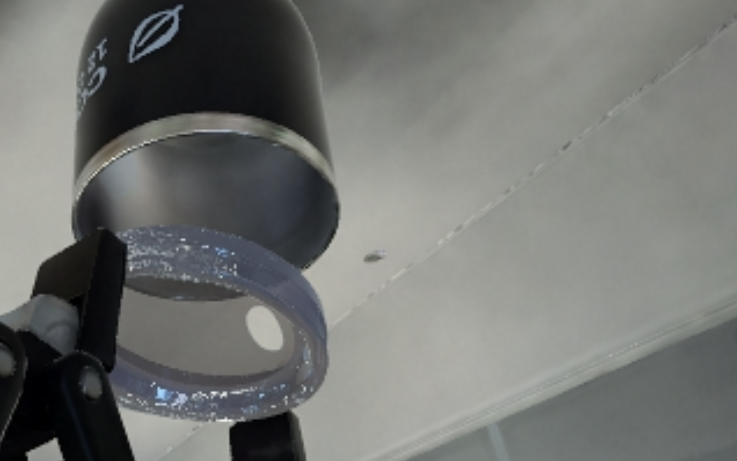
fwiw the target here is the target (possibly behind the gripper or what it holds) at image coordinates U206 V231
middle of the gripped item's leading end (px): (193, 310)
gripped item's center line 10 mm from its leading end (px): (187, 339)
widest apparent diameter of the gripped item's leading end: 258 px
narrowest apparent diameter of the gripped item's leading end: 148 px
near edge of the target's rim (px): (203, 133)
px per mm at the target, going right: 3.4
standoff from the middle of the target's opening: 20 mm
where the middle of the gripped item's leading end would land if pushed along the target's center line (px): (191, 253)
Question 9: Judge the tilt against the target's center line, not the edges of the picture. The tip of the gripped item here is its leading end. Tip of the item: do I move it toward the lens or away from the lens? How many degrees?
Toward the lens, 4°
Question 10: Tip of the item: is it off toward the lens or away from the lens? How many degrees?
Away from the lens, 4°
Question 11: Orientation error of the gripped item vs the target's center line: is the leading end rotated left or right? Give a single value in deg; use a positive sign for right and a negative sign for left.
11
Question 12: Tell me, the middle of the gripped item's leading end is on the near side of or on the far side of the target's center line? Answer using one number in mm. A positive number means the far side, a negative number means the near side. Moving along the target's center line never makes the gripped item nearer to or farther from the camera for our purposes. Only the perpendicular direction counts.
11
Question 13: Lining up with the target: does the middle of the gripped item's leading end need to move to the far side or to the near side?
near side
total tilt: 12°
